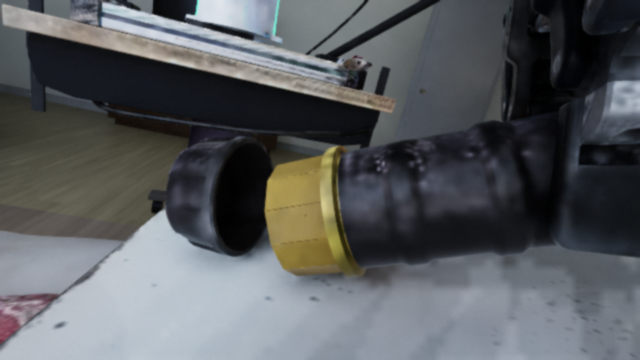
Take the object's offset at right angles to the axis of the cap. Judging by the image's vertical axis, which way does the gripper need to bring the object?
Up

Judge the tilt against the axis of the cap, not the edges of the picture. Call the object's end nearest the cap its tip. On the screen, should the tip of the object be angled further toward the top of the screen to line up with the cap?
Yes

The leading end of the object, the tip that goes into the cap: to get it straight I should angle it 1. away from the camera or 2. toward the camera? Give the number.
2

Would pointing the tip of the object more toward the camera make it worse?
No
